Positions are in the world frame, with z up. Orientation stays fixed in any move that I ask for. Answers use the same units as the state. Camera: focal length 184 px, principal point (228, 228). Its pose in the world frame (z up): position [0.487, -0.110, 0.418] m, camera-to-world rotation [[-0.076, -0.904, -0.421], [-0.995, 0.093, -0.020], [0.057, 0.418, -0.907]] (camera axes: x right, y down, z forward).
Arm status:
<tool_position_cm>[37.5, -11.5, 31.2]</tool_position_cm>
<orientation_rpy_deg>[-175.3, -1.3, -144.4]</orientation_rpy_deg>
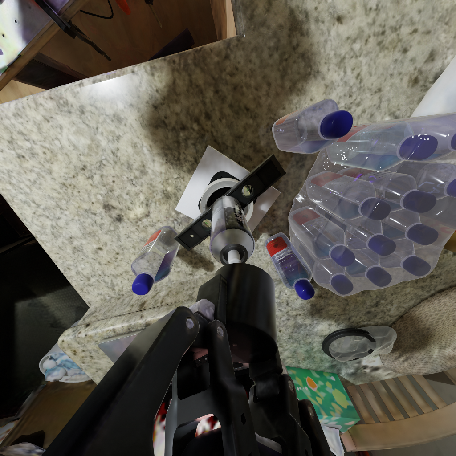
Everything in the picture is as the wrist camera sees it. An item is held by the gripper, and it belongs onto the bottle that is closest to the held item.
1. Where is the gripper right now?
[37.5, -11.5, 31.2]

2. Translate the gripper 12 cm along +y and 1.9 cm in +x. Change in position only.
[1.9, 12.0, 0.0]

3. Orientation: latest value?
[-175.3, -1.3, -144.4]

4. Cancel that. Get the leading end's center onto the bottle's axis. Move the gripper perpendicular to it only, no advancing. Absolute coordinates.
[37.7, -11.1, 31.2]
